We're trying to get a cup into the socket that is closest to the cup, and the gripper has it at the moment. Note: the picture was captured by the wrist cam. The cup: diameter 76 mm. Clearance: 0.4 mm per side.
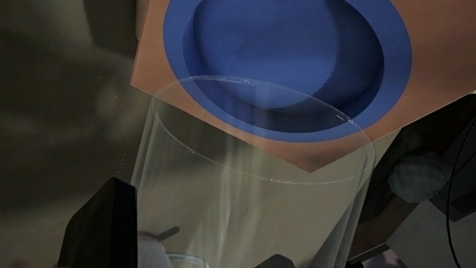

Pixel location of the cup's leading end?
(257, 143)

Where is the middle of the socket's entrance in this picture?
(275, 74)

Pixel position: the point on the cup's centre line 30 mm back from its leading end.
(233, 229)

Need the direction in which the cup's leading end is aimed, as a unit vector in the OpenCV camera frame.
[0.26, -0.88, 0.40]

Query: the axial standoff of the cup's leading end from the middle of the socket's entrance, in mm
30.6 mm

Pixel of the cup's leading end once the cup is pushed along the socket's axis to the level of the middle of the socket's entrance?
(275, 80)

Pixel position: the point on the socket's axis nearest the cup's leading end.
(256, 137)

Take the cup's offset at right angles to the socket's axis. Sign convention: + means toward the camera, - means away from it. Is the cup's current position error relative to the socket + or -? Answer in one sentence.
The error is -.

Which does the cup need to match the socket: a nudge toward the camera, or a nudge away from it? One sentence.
It needs a nudge toward the camera.

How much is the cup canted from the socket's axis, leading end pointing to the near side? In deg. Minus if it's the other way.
8

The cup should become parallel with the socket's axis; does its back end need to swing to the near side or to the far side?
near side
